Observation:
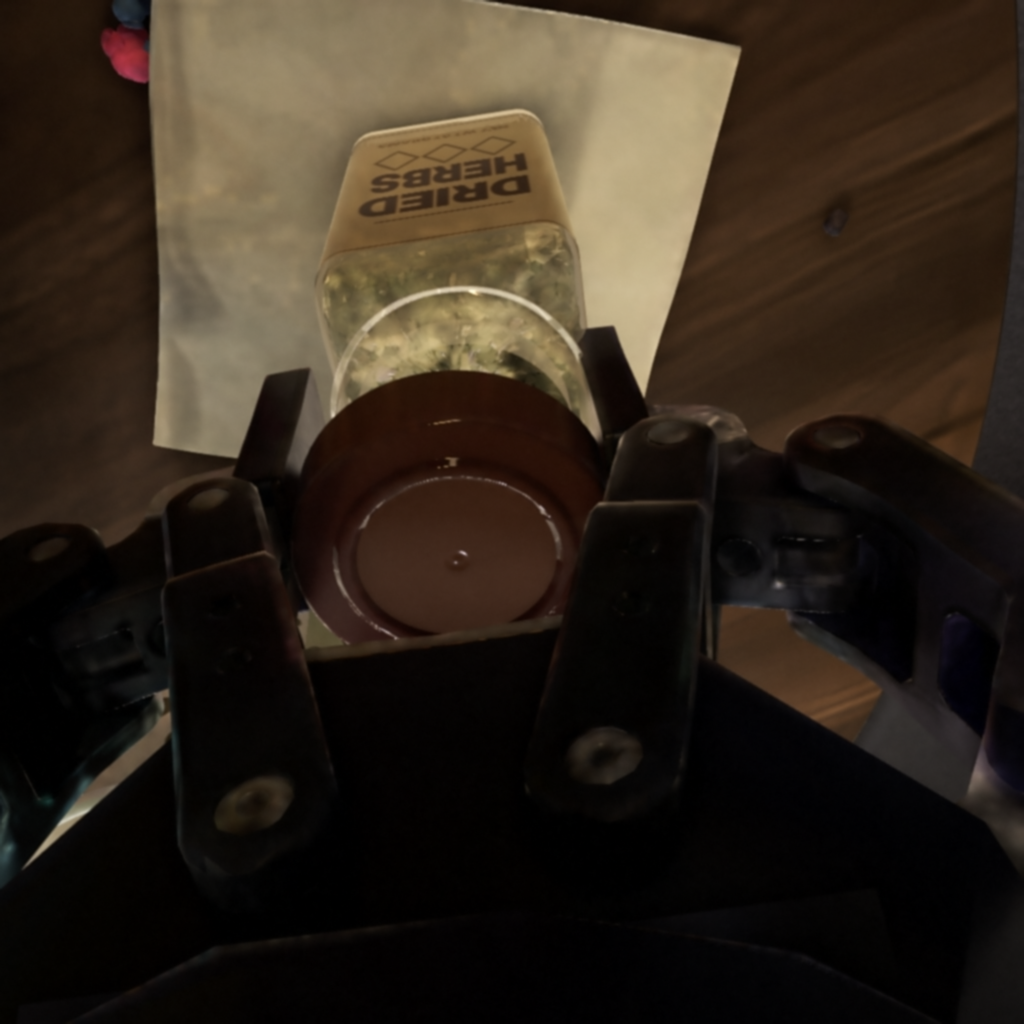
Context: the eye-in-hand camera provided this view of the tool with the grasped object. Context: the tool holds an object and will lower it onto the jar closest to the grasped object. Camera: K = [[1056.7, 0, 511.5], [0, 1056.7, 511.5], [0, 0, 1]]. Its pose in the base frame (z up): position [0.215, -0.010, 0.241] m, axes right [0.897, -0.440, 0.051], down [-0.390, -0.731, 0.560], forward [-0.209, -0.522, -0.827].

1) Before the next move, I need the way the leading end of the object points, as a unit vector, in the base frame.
[0.01, 0.04, -1.00]
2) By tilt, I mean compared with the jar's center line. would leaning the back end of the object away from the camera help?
no
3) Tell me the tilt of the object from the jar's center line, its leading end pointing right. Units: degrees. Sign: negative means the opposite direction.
-1
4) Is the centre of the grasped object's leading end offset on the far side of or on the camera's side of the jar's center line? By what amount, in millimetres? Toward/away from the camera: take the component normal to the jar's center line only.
far side, 7 mm
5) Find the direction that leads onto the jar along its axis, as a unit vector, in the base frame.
[0.00, 0.00, -1.00]
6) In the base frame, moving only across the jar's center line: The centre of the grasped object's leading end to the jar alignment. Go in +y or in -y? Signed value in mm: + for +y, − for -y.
6
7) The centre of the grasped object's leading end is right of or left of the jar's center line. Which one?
left
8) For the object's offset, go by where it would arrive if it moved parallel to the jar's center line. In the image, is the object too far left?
Yes
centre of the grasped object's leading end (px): (456, 506)
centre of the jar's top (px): (465, 445)
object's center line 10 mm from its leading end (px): (457, 549)
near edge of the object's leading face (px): (452, 368)
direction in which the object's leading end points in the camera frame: [-0.06, -0.59, 0.80]
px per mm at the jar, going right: 7.0
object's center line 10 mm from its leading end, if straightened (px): (456, 547)
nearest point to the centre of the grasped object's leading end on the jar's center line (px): (465, 463)
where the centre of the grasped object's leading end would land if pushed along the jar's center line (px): (455, 487)
